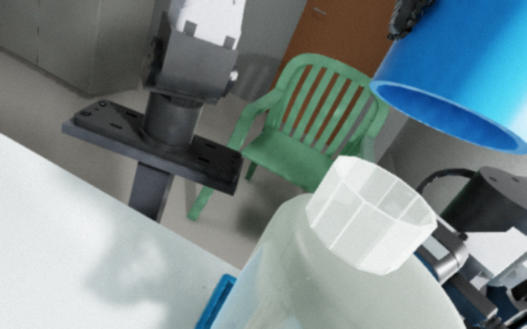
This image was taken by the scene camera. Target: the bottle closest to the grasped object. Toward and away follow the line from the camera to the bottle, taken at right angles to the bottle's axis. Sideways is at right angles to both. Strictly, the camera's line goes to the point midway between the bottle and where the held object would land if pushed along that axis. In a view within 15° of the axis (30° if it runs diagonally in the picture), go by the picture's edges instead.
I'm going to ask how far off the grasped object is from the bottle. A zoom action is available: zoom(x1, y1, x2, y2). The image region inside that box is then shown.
zoom(237, 0, 527, 290)
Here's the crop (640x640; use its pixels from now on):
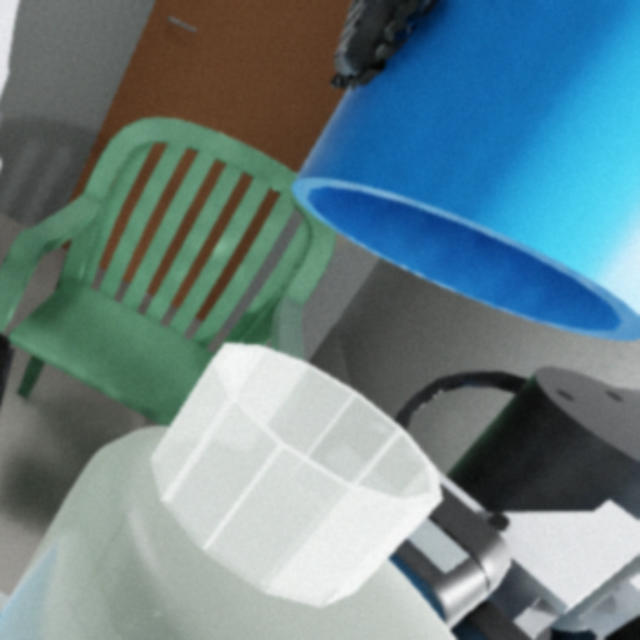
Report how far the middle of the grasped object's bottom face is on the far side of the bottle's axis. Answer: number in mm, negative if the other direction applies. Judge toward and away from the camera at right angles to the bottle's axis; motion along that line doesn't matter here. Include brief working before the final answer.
Bottom at (446, 258), bottle at (324, 414)
Gap along the axis ≈ 23.6 mm
Pushed straight on, it lands at (325, 416)
Its miss has a component of 0.7 px nearer to the camera
Scale that way ≈ 2.66 px/mm
Offset = 0.7 / 2.66 = 0.3 mm
Answer: -0.3
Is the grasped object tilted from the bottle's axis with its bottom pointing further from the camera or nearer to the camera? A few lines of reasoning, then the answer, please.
If it were straight, the grasped object would be seen about 85° from end-on
It's seen about 101° from end-on
Its top leans 101 - 85 = 16° further from the camera, so its bottom points nearer to the camera
Answer: Nearer
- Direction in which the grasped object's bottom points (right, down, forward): [-0.46, 0.87, 0.19]
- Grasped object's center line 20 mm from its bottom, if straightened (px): (581, 82)
